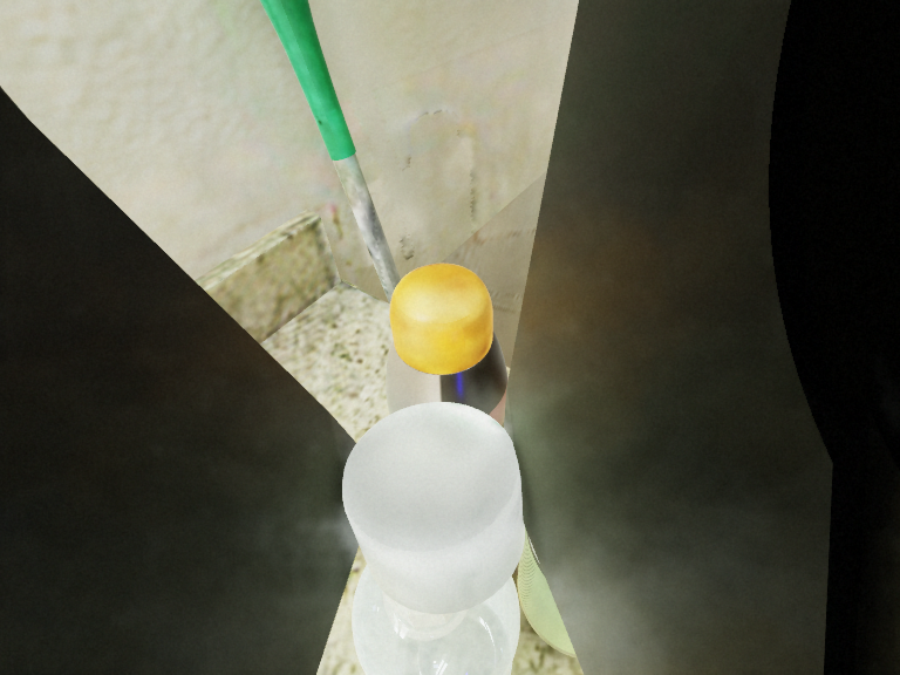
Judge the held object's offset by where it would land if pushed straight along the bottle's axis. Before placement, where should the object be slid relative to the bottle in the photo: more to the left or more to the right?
It should be slid more to the left.
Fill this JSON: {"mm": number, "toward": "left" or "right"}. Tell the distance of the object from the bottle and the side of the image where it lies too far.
{"mm": 10.9, "toward": "right"}
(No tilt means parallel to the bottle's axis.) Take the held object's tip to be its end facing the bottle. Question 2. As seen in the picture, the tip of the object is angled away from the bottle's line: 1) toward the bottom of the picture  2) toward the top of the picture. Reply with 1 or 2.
1
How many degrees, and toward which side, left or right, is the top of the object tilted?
3 degrees, left
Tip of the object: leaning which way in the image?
Right
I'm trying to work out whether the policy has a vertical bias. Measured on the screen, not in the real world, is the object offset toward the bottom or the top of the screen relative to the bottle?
Bottom
